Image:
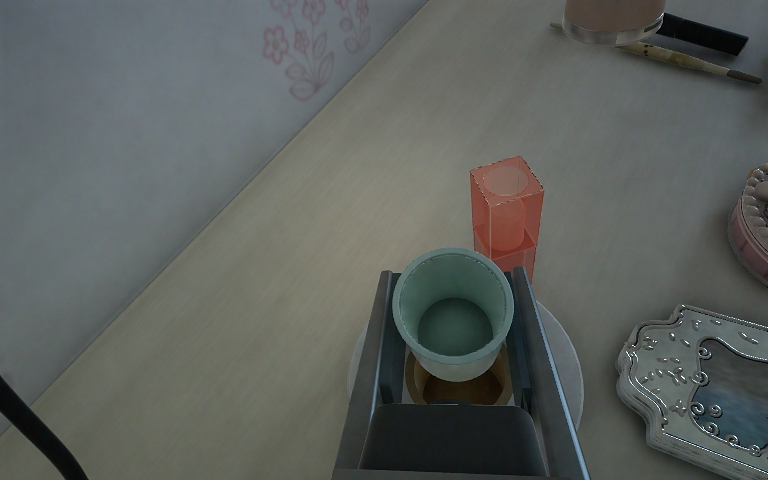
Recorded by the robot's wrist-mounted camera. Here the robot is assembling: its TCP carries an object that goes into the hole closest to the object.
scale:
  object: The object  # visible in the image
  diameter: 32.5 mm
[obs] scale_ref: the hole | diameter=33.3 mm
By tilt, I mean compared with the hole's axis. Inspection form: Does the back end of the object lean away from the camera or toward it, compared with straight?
The back end leans 16° toward the camera.
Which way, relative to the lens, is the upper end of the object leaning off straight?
Toward the lens
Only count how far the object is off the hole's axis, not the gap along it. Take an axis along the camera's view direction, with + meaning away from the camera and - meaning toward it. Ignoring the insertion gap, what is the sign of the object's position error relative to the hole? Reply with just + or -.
+
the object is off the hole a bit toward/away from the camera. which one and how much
away, 9.6 mm
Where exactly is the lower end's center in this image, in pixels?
(454, 335)
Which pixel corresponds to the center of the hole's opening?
(458, 371)
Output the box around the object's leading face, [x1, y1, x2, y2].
[410, 292, 500, 382]
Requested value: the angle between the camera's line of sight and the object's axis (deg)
11 degrees
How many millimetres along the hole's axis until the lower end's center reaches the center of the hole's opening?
9.2 mm
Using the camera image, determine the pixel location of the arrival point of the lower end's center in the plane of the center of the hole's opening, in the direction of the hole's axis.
(456, 346)
